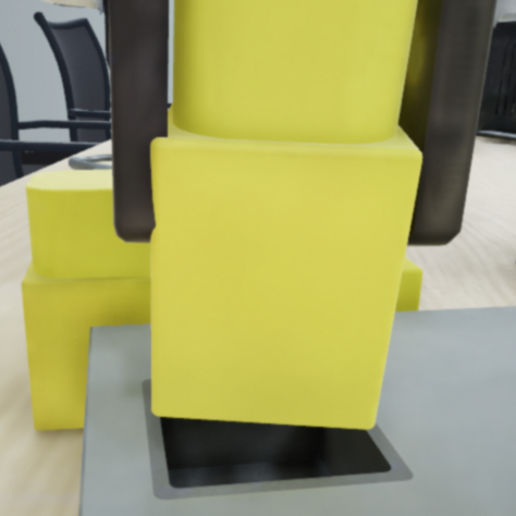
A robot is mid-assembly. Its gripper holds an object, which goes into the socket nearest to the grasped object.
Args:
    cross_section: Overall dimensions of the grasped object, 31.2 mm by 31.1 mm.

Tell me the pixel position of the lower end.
[261, 364]
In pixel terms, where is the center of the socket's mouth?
[260, 422]
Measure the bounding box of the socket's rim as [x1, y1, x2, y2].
[155, 374, 394, 489]
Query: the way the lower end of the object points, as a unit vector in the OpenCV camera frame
[-0.03, 0.88, 0.47]
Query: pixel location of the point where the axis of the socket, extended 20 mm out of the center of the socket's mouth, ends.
[264, 307]
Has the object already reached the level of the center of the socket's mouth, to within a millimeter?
No
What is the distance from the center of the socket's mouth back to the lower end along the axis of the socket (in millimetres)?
10
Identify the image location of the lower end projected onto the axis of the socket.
[262, 365]
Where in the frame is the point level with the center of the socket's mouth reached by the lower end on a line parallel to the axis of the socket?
[259, 421]
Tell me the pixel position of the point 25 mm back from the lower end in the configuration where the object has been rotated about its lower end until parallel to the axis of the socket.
[266, 207]
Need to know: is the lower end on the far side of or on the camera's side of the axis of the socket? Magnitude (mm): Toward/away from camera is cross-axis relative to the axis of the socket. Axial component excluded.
1 mm to the far side
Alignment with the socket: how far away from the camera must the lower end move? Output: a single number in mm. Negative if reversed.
-1
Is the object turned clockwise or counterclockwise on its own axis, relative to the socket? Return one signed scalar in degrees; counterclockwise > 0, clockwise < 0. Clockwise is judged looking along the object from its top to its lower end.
-11
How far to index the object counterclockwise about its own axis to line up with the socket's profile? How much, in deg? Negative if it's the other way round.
11
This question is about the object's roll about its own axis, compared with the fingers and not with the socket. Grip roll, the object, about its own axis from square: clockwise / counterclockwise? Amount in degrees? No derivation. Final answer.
7 degrees clockwise
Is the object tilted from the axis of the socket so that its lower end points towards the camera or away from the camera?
Away
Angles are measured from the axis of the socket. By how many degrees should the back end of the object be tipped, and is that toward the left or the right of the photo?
2°, toward the left.
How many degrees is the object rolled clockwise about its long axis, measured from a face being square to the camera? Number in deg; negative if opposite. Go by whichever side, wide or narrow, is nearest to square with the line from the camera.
-3
